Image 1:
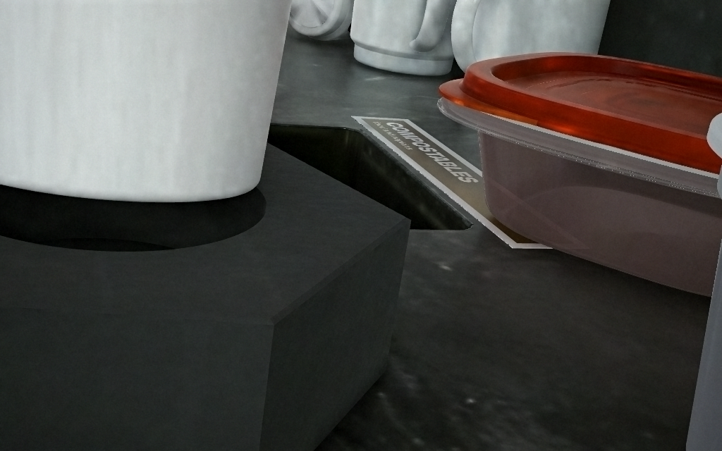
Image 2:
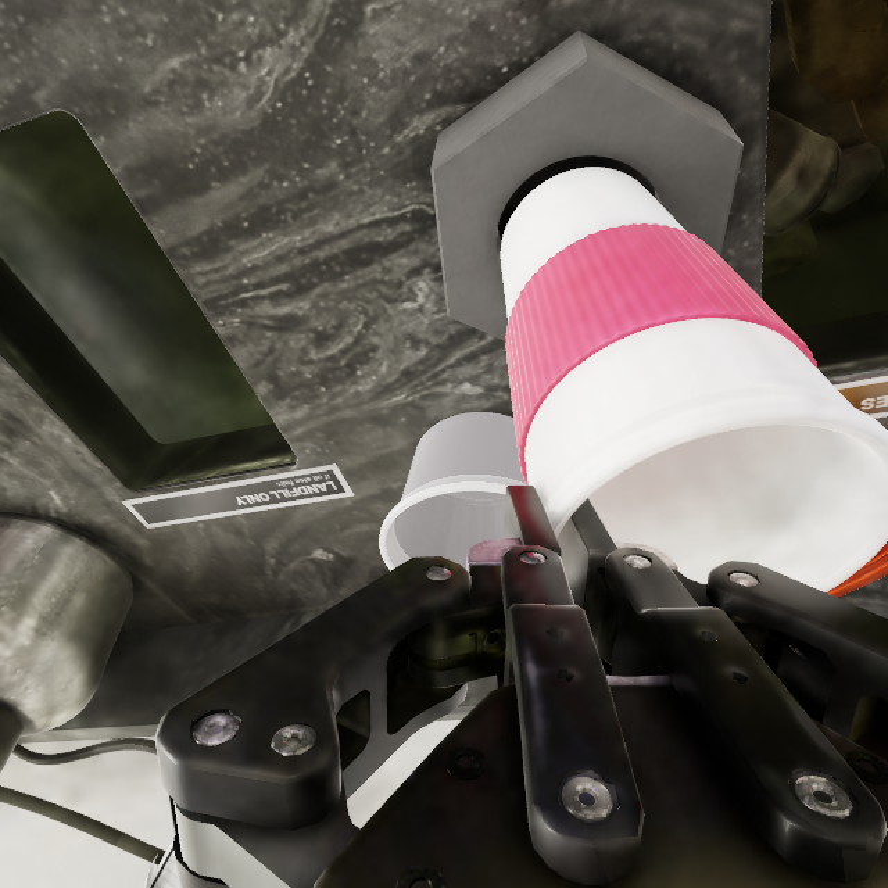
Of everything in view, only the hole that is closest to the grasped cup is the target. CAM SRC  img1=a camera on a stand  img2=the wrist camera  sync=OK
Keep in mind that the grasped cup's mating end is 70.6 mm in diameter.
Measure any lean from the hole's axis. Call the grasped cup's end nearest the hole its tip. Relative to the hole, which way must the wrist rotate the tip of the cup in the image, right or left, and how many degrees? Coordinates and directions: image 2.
Right, 8 degrees
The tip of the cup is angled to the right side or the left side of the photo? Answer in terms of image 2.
It is angled to the left side.
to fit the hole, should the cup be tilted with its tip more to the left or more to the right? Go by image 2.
right
